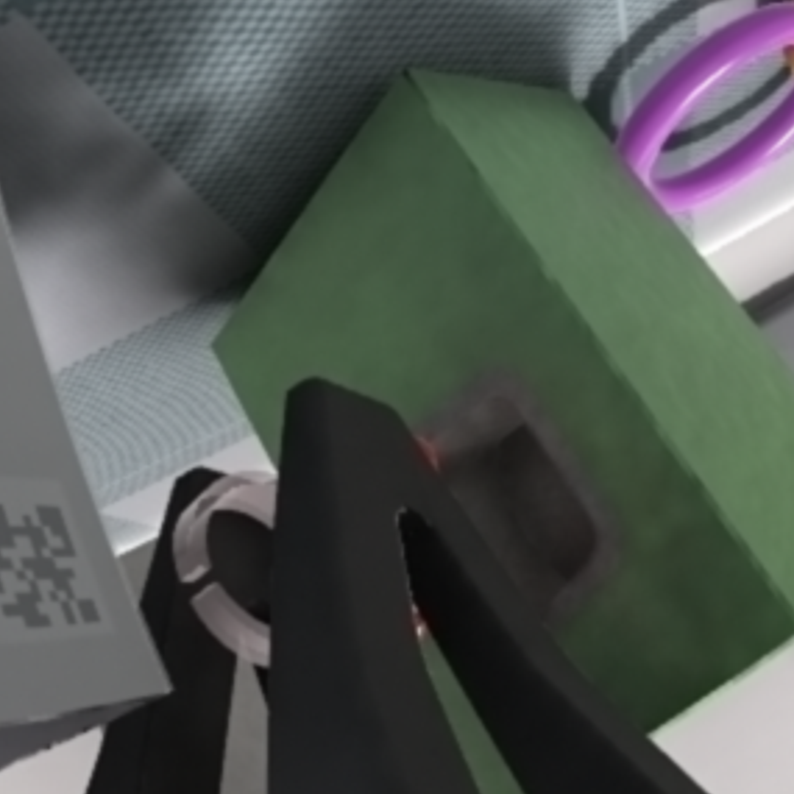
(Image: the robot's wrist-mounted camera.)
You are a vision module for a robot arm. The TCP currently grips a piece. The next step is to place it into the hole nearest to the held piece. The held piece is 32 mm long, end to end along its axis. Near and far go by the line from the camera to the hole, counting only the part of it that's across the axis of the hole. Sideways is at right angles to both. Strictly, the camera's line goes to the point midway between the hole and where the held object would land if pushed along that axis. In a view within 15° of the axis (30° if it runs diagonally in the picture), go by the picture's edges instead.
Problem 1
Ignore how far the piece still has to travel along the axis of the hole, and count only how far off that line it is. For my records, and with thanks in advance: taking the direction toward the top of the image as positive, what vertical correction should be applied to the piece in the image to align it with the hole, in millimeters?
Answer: -1 mm

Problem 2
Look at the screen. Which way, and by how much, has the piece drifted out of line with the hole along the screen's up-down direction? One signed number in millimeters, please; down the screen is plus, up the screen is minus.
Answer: -1 mm

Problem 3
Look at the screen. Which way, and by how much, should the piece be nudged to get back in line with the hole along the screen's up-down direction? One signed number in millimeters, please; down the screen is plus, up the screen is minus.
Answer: +1 mm

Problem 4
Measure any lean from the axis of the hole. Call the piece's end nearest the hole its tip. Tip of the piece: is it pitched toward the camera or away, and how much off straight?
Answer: Away, 7°

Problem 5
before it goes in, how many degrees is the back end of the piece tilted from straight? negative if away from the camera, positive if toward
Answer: +7°

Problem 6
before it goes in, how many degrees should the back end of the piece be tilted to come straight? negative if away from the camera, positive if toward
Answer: -7°

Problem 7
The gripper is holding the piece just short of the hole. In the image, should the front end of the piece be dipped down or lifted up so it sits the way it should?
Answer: up

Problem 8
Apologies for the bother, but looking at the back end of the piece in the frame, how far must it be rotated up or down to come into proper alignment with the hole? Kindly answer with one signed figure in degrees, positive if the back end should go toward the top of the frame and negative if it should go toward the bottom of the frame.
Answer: -2°

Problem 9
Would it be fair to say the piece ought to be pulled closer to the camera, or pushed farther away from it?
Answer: pulled

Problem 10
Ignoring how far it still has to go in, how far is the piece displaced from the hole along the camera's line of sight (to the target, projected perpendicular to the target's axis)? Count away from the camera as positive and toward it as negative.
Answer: +2 mm

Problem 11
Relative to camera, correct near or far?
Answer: Near
